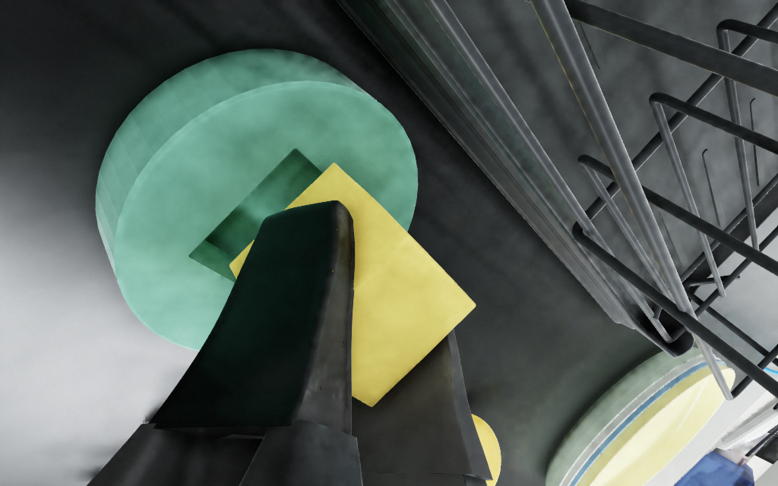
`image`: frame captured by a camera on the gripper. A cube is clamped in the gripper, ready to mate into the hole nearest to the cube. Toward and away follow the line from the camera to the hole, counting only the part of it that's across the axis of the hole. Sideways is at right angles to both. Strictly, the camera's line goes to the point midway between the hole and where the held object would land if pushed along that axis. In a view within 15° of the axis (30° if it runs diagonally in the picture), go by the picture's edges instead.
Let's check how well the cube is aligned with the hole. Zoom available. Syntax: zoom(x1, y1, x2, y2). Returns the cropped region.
zoom(140, 20, 540, 420)
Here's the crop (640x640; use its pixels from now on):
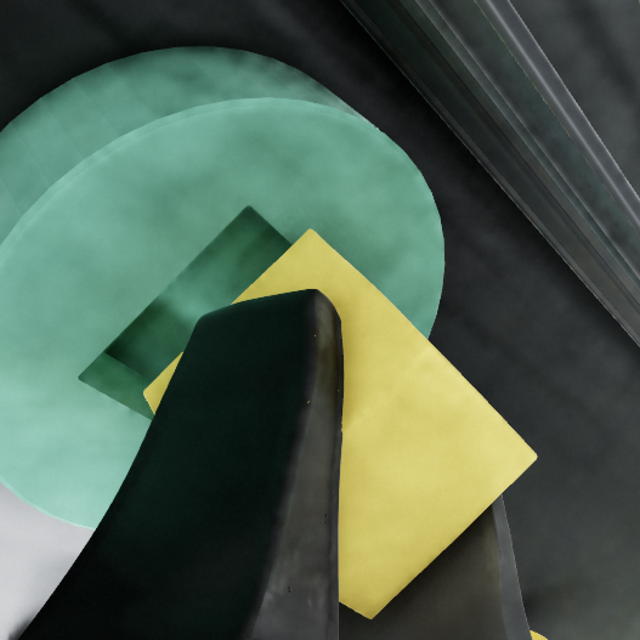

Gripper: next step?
Swing the cube's back end 3° away from the camera, pivoting on its leading end. Shift the cube 5.2 mm left and 3.4 mm towards the camera. Then push it straight in.

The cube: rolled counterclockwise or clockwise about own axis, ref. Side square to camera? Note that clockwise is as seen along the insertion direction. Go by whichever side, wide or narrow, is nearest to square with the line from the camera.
counterclockwise

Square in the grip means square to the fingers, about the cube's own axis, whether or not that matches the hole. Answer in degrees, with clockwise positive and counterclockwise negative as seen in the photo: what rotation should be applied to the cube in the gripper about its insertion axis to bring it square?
-4°

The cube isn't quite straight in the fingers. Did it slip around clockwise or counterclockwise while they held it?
It slipped around clockwise, 4 degrees.
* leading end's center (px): [291, 363]
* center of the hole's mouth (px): [235, 344]
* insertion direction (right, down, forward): [-0.52, -0.56, 0.64]
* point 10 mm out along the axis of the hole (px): [262, 380]
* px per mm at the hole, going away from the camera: 4.6
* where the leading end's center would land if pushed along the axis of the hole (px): [270, 337]
